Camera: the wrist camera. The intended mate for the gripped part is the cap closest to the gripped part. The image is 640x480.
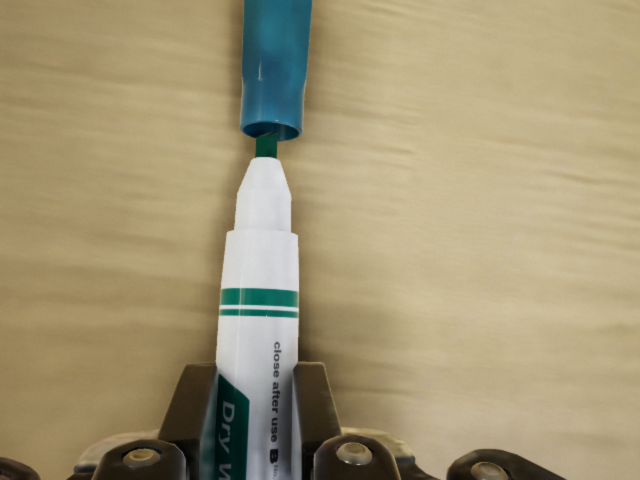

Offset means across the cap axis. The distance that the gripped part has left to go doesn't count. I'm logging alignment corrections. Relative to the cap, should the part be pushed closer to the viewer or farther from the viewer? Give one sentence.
It should be pushed farther from the viewer.

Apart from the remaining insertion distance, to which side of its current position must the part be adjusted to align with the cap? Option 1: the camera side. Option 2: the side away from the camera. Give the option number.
2
